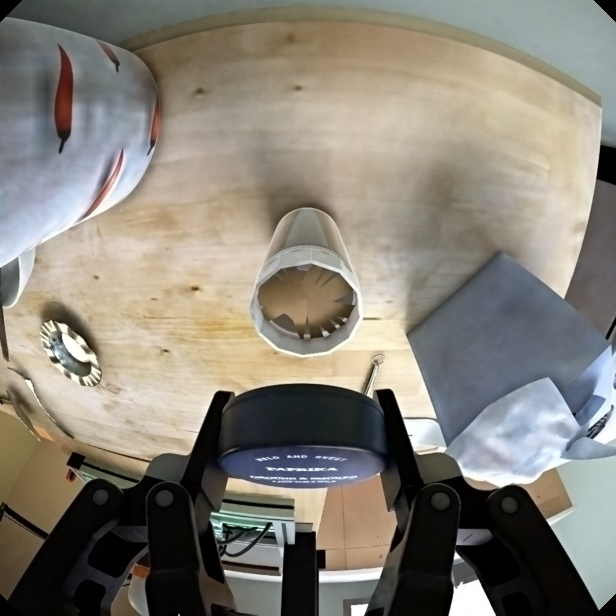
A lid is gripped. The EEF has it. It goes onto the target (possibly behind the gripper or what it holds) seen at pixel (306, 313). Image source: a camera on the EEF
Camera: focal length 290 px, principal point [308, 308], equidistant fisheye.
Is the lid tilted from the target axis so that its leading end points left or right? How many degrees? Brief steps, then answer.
Leading end at [303, 425]
10 mm back along its center line: [302, 454]
If it were straight, that would be at [302, 451]
The difference has a component of 0.5 px right
At about 3.33 px/mm, that's 0.5 / 3.33 = 0.2 mm
Its rear end leans asin(0.2 / 10) = 1° that way, so its leading end points left
Answer: left, 1°
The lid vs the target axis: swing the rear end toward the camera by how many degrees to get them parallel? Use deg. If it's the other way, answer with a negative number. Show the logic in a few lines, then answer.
Leading end at [303, 425]
10 mm back along its center line: [302, 454]
If it were straight, that would be at [302, 451]
The difference has a component of 3.1 px away from the camera
At about 1.6 px/mm, that's 3.1 / 1.6 = 1.9 mm
Its rear end leans asin(1.9 / 10) = 11° that way, so its leading end points toward the camera
Answer: 11
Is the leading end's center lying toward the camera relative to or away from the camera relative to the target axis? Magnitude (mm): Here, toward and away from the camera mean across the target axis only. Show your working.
Leading end at [303, 425], target at [306, 313]
Gap along the axis ≈ 41.4 mm
Pushed straight on, it lands at [305, 345]
Its miss has a component of 31.8 px away from the camera
Scale that way ≈ 1.97 px/mm
Offset = 31.8 / 1.97 = 16.1 mm
Answer: away, 16.1 mm
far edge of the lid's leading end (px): [302, 451]
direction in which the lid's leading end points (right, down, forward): [0.00, -0.68, 0.74]
